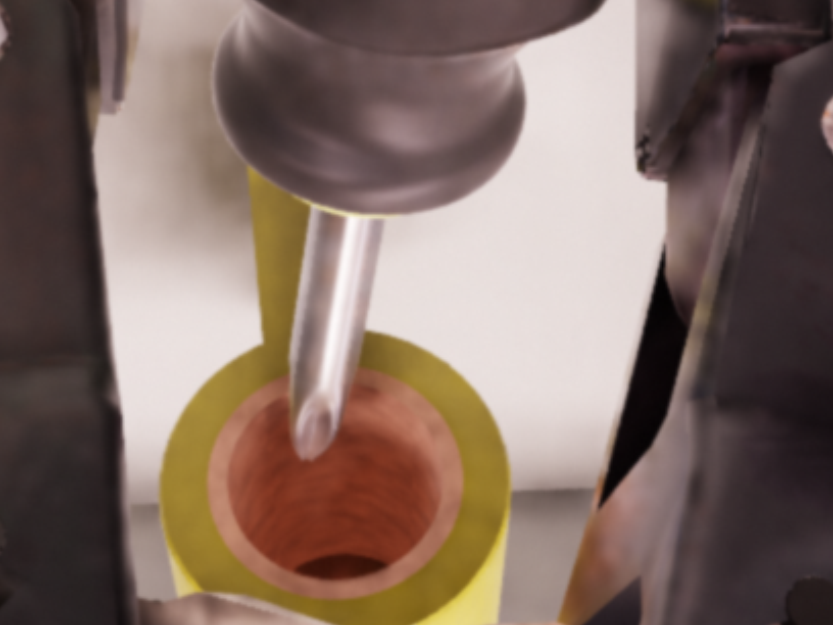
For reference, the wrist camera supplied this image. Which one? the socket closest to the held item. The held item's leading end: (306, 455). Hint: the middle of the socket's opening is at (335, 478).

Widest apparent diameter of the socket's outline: 216 px
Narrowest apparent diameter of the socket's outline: 196 px
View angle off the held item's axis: 39°
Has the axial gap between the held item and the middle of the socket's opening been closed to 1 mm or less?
Yes
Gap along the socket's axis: 0.5 mm
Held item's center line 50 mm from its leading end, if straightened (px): (282, 140)
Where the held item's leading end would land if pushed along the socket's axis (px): (307, 457)
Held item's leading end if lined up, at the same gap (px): (335, 476)
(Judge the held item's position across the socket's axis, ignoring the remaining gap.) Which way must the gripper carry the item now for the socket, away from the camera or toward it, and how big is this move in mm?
Toward the camera, 2.3 mm.
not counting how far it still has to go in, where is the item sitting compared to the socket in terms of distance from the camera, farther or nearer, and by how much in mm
farther, 2.3 mm
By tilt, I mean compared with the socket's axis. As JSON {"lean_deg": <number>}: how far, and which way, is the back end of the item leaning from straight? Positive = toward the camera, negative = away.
{"lean_deg": -12}
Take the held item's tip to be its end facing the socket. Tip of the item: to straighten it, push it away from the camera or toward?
Away
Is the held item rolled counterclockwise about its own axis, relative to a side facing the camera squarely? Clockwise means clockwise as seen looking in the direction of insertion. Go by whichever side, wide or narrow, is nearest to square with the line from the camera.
Yes
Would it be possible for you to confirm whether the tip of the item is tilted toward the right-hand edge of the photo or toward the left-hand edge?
It is tilted toward the left-hand edge.
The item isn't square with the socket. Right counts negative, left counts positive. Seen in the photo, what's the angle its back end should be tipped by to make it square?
9°
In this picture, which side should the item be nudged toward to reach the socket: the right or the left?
It should be nudged toward the right.
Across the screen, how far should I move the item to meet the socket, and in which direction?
2.4 mm to the right
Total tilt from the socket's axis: 15°
